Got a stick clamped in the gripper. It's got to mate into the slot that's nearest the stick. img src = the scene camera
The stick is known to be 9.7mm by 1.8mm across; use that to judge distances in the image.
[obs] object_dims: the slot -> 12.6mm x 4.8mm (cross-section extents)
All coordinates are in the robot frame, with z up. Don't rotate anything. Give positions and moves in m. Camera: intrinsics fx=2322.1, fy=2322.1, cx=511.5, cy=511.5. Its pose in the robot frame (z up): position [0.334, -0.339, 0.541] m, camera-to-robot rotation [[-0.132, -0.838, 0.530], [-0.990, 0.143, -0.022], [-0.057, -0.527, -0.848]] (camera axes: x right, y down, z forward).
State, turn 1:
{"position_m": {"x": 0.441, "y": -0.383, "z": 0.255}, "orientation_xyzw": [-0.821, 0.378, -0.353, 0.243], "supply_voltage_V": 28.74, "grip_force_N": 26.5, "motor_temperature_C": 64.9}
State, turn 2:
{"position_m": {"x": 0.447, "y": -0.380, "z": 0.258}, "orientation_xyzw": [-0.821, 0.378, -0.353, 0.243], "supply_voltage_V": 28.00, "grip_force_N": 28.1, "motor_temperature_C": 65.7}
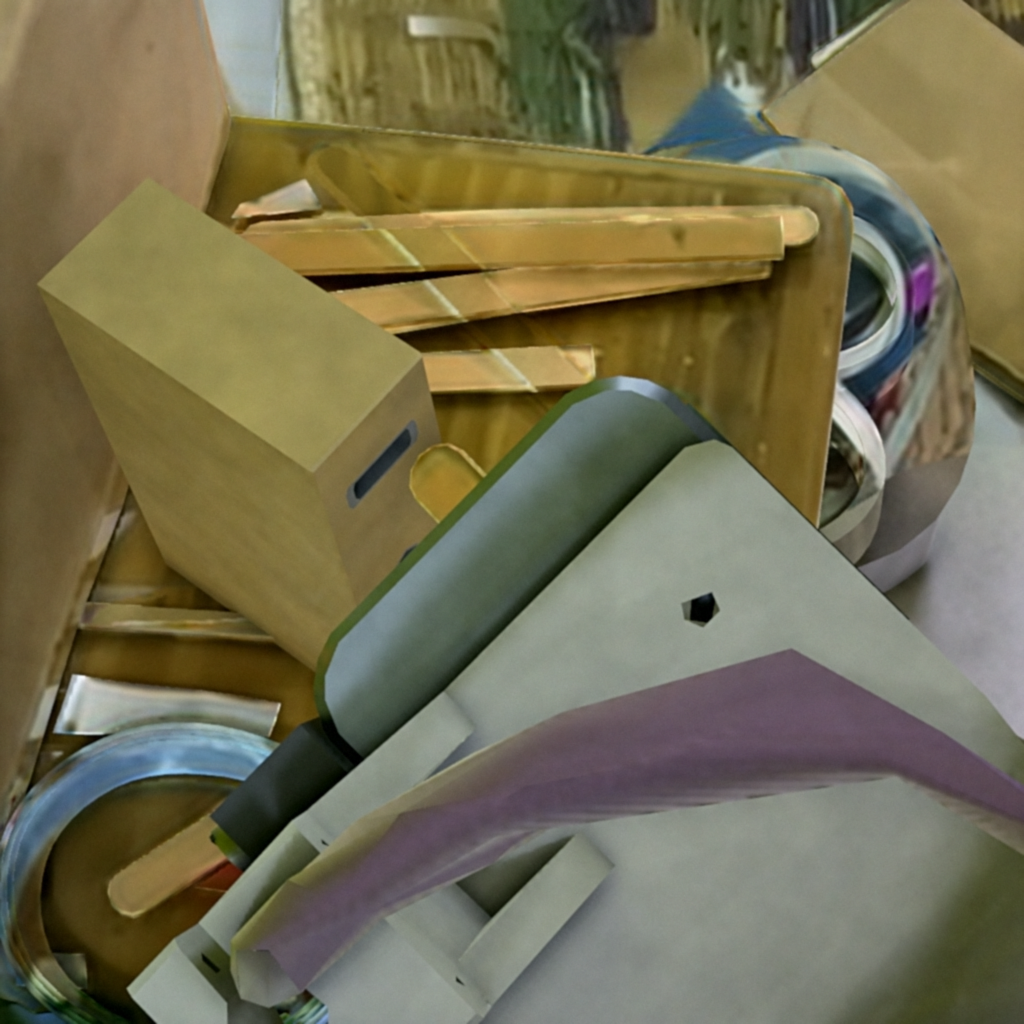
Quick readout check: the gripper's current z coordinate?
0.258
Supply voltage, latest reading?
28.00 V
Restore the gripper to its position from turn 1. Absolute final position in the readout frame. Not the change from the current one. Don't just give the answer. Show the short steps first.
Now at {"x": 0.447, "y": -0.380, "z": 0.258}
Move by {"x": -0.006, "y": -0.003, "z": -0.003}
x: 0.447 - 0.006 = 0.441
y: -0.380 - 0.003 = -0.383
z: 0.258 - 0.003 = 0.255
Final answer: {"x": 0.441, "y": -0.383, "z": 0.255}
